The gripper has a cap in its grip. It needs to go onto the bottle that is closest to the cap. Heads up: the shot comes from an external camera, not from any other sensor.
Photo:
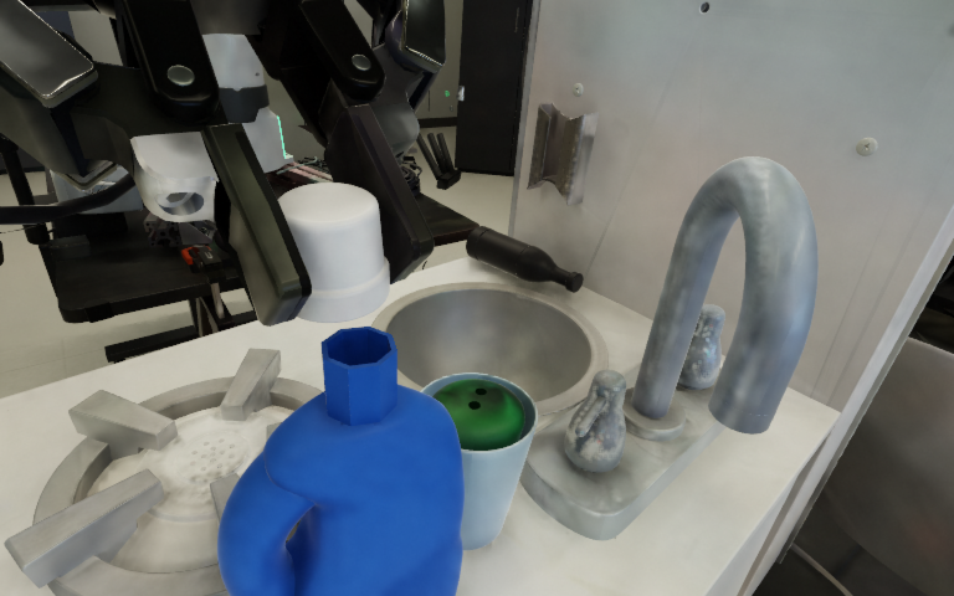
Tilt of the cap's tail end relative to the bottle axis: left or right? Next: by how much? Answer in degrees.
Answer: left, 1°
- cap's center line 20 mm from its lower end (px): x=328, y=214
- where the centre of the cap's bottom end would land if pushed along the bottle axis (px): x=339, y=358
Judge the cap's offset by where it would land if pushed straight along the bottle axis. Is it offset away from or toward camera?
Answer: Toward
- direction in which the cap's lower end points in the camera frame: [-0.08, 0.81, 0.58]
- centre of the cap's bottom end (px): x=335, y=290
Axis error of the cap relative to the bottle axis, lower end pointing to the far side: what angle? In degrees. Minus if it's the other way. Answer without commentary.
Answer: 6
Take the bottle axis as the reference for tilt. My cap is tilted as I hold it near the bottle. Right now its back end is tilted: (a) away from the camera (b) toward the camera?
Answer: b
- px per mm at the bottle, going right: 3.9
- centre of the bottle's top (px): x=358, y=346
